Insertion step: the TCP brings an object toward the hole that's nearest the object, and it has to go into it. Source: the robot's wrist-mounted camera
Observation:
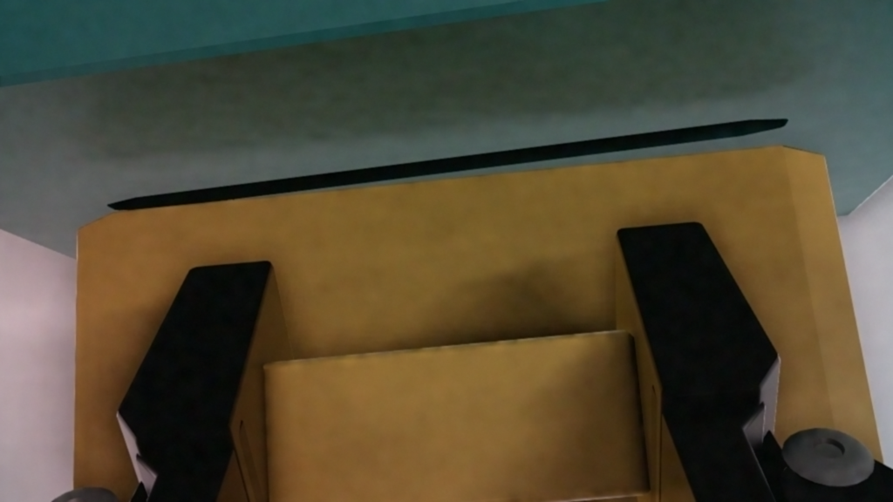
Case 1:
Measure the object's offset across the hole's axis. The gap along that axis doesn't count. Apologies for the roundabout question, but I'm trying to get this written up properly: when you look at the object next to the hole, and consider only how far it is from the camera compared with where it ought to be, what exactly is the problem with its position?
It's too close to the camera
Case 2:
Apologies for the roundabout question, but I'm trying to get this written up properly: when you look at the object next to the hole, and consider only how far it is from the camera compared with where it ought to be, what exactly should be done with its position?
Move it farther from the camera
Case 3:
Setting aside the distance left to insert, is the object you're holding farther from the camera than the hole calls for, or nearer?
Nearer
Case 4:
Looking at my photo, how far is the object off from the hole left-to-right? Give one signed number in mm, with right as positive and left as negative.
+1 mm
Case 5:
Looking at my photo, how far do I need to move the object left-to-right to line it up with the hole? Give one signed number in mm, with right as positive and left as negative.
-1 mm
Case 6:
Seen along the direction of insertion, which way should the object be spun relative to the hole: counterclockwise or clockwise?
It should be spun counterclockwise.
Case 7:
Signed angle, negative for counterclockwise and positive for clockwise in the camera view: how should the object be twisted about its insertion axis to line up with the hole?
-3.9°
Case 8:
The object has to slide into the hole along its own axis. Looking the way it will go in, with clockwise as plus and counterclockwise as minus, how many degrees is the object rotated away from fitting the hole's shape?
+3.9°
